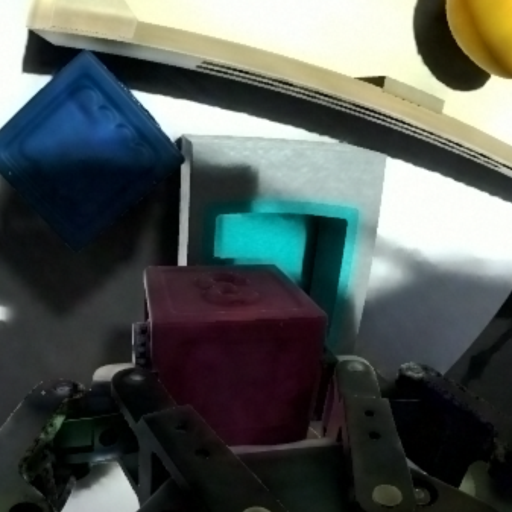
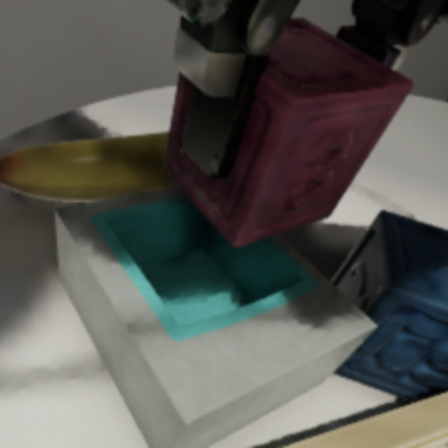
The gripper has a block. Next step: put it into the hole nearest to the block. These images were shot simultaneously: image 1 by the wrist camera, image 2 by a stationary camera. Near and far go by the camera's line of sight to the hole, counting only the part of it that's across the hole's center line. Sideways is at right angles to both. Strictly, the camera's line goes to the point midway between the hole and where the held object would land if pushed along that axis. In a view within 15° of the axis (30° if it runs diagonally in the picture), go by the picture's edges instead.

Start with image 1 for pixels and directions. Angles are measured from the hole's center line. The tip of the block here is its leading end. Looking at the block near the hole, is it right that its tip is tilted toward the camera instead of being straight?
No
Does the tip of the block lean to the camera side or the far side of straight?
It leans to the far side, by 2°.
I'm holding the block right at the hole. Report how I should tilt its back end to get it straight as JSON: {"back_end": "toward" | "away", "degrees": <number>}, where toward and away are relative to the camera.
{"back_end": "away", "degrees": 2}
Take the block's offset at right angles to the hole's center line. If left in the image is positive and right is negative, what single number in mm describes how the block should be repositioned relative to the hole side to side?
-33.9 mm
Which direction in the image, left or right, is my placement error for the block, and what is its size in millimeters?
Left, 33.9 mm
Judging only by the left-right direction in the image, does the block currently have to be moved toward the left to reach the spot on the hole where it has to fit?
No
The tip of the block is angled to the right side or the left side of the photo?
It is angled to the left side.
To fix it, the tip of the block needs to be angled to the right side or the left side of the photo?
It needs to be angled to the right side.
